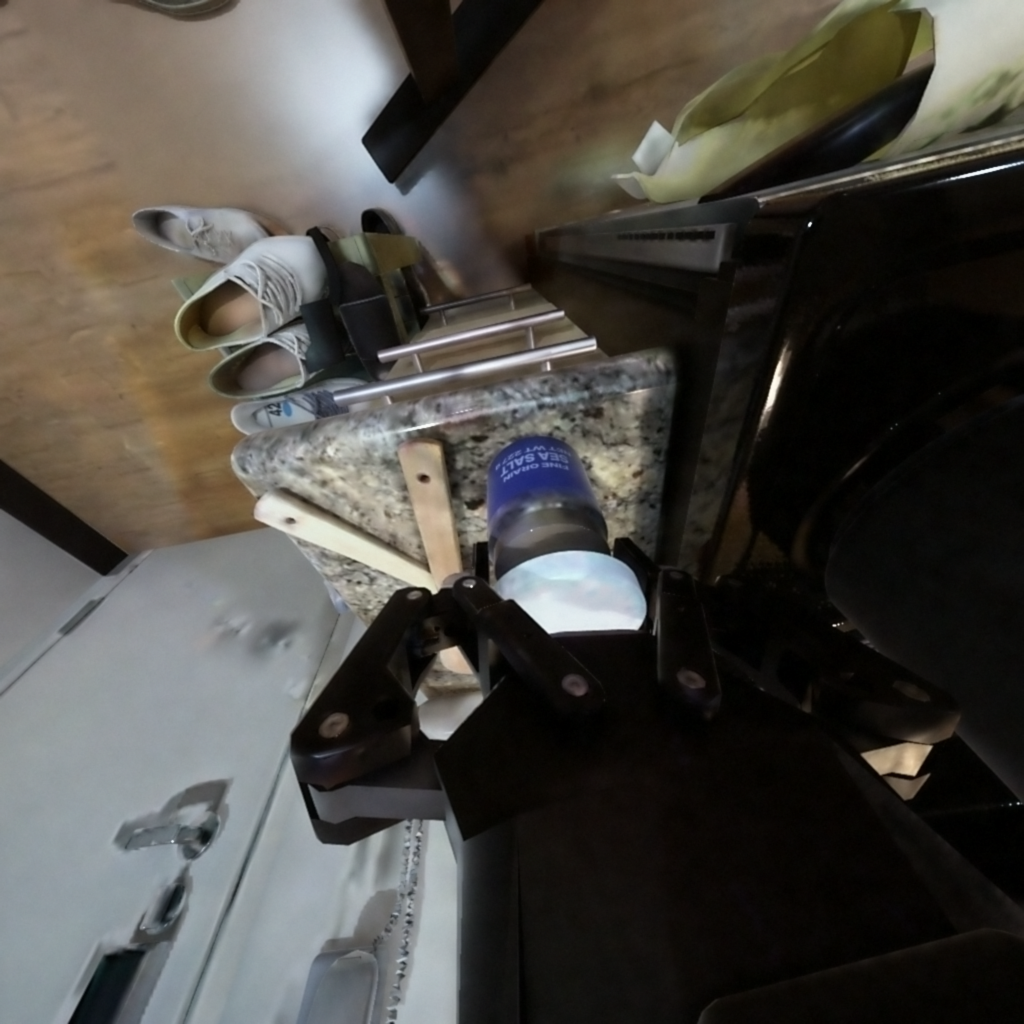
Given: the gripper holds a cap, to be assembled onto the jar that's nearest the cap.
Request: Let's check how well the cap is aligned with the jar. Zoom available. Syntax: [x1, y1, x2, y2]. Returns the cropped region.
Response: [450, 440, 700, 690]
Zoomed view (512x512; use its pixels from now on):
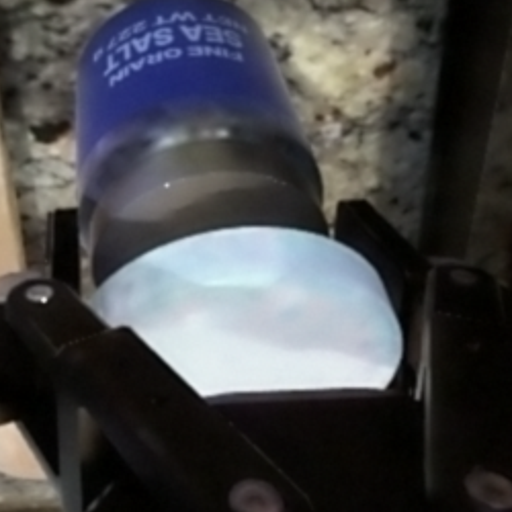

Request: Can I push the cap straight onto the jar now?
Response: No. Shift the cap 3.8 mm away from the camera. Then push it straight on.
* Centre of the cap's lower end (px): (228, 333)
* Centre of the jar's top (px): (211, 263)
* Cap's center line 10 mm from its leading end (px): (237, 375)
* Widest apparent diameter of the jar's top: 244 px
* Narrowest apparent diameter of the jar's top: 159 px
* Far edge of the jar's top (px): (227, 333)
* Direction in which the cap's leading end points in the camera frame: [-0.07, -0.64, 0.76]
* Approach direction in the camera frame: [-0.07, -0.63, 0.77]
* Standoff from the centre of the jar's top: 22.7 mm
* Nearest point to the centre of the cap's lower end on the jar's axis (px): (229, 343)
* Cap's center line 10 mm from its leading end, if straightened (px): (238, 375)
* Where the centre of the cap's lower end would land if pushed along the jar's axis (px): (210, 253)
